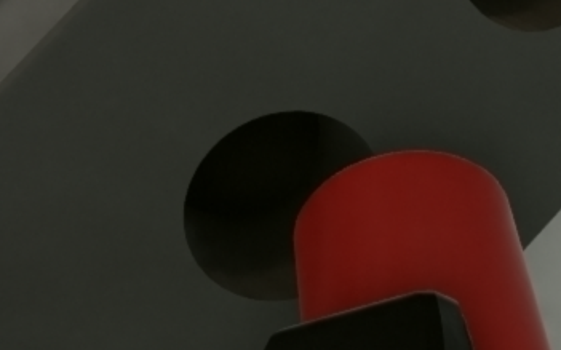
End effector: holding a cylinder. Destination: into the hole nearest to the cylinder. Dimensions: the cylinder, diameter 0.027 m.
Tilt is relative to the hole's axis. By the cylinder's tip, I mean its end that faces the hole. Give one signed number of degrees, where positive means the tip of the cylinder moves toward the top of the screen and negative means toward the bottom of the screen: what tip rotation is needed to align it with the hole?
-24.4
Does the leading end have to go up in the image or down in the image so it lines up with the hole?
down
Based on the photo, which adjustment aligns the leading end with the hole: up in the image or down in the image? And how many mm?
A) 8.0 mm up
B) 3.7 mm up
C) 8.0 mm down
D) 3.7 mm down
D
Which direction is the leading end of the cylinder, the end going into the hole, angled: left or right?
right
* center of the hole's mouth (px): [288, 208]
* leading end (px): [402, 221]
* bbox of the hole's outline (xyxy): [183, 111, 384, 301]
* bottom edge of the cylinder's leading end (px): [399, 287]
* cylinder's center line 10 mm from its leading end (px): [414, 285]
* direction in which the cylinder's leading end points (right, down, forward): [-0.20, -0.71, 0.67]
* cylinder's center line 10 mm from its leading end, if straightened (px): [433, 254]
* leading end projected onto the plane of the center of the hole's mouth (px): [355, 172]
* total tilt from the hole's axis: 27.5°
